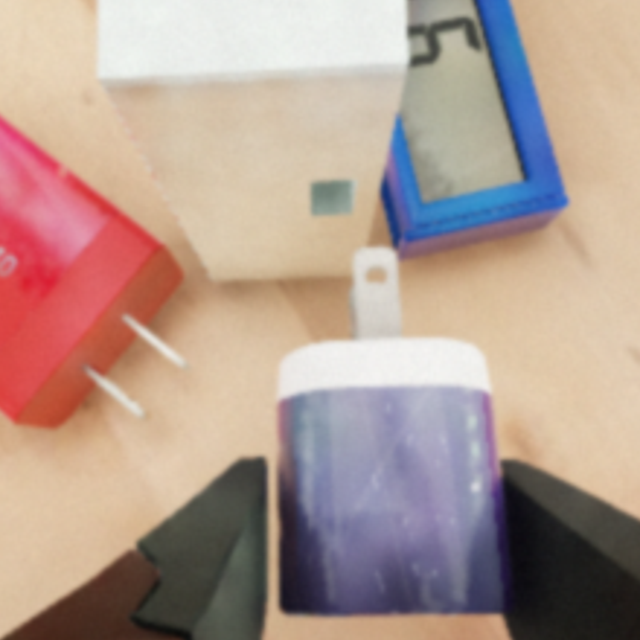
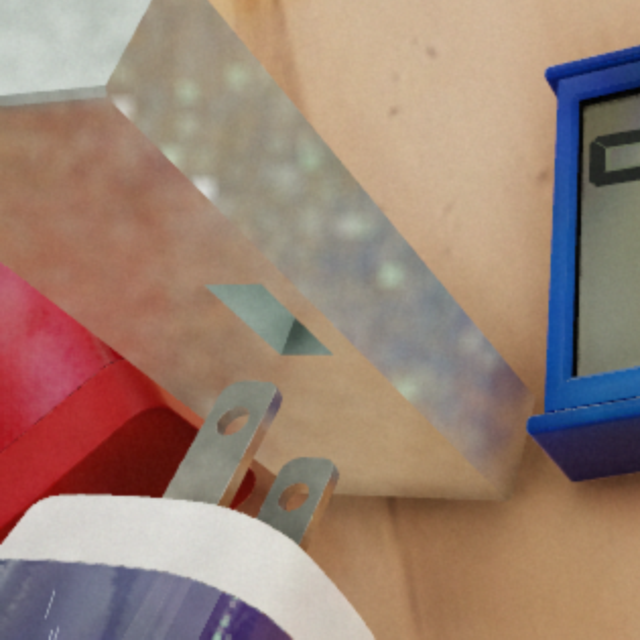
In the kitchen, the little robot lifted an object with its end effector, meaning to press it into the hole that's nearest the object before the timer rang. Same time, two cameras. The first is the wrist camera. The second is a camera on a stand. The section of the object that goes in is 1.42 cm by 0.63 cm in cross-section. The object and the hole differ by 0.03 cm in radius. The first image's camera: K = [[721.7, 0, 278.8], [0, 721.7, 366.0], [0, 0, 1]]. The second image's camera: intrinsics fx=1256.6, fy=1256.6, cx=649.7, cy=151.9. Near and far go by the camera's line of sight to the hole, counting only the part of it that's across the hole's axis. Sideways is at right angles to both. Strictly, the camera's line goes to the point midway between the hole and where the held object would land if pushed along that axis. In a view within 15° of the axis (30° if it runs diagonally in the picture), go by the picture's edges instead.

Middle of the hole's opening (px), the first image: (332, 198)
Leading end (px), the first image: (370, 267)
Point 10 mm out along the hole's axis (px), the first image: (335, 260)
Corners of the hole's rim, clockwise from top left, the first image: (310, 181), (357, 179), (352, 214), (310, 216)
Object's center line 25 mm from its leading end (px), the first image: (379, 423)
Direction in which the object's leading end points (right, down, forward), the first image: [-0.01, -0.95, 0.30]
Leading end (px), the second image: (288, 423)
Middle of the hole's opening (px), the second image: (271, 321)
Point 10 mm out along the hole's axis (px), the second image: (237, 408)
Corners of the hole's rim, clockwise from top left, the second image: (203, 285), (260, 283), (334, 355), (280, 355)
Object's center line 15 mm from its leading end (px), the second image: (218, 561)
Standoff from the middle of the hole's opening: 0.0109 m
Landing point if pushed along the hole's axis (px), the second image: (322, 327)
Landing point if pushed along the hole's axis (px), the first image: (367, 200)
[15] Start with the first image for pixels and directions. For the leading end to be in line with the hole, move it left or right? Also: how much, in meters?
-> 0.0055 m left
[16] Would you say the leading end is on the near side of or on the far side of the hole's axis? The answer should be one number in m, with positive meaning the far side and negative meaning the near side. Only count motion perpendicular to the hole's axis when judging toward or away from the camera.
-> 0.0017
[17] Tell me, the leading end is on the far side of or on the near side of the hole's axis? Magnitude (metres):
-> 0.0017 m to the far side
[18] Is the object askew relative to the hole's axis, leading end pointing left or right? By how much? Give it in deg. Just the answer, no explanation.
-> 0 degrees
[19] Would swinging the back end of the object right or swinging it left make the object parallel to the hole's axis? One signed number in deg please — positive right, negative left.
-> 0
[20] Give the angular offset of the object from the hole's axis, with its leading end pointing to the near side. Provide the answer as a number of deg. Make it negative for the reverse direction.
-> -10
